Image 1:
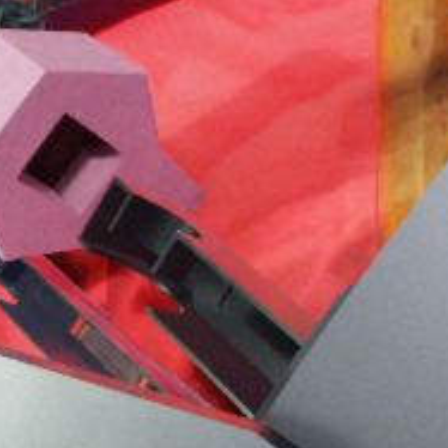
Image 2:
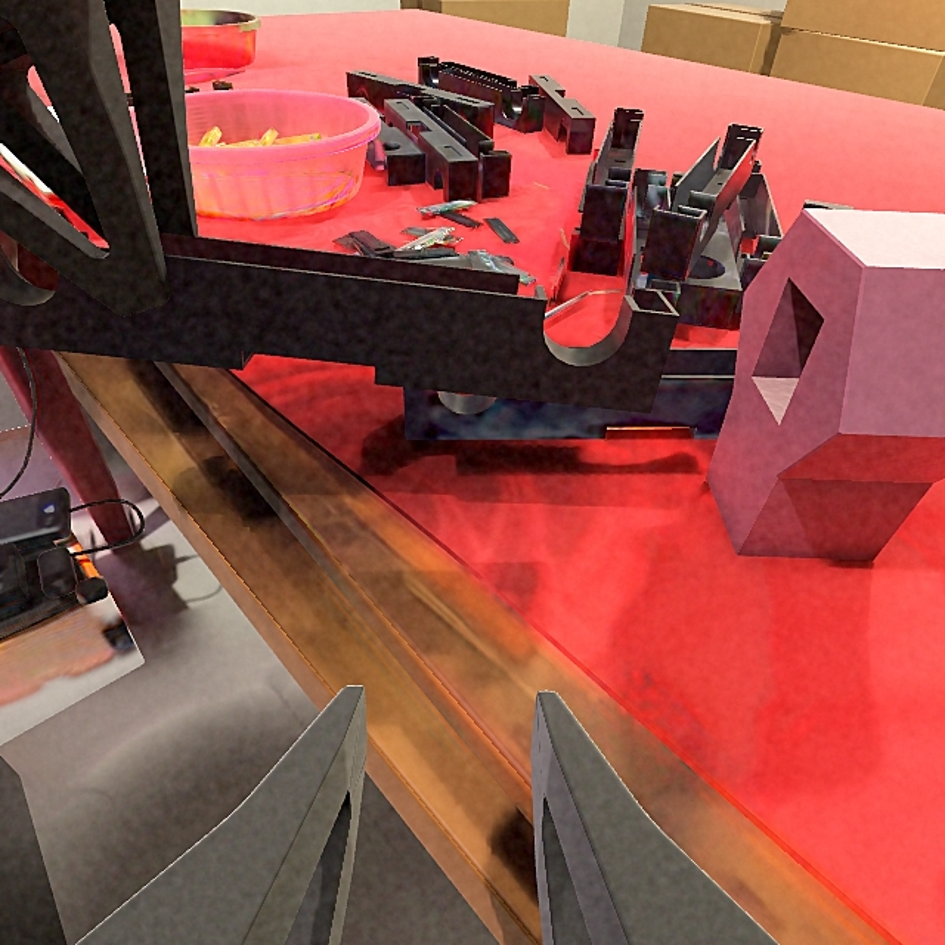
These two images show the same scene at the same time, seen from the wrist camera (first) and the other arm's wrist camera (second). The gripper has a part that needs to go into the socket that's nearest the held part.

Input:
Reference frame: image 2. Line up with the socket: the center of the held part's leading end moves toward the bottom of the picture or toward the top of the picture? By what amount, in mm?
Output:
Up, 1.4 mm
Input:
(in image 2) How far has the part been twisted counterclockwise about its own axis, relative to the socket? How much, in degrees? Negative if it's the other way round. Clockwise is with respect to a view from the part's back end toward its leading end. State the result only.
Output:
8
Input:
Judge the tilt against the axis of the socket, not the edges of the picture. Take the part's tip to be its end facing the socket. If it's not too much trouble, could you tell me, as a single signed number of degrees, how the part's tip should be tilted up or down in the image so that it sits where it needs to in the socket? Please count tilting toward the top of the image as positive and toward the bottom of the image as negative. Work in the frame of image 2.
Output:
+4°
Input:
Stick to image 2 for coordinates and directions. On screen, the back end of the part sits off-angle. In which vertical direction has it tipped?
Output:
Up
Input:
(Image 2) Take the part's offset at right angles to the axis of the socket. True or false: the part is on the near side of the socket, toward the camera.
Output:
False
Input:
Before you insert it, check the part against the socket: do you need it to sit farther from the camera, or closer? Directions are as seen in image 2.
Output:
Closer
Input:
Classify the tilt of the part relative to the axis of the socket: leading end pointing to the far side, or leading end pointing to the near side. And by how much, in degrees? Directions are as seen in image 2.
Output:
Far side, 3°
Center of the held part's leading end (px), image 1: [129, 221]
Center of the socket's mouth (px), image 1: [72, 166]
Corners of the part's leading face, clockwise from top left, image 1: [114, 176], [180, 206], [144, 263], [76, 239]
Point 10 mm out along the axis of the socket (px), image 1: [86, 179]
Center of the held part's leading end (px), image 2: [655, 351]
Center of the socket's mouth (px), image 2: [783, 351]
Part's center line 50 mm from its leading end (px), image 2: [481, 332]
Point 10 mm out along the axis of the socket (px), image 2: [748, 350]
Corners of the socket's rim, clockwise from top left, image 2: [788, 276], [824, 319], [779, 425], [751, 376]
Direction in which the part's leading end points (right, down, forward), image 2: [0.99, 0.10, 0.07]
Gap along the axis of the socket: 35.8 mm
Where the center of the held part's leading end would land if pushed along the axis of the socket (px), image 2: [779, 356]
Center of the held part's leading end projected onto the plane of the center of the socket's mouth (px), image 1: [74, 171]
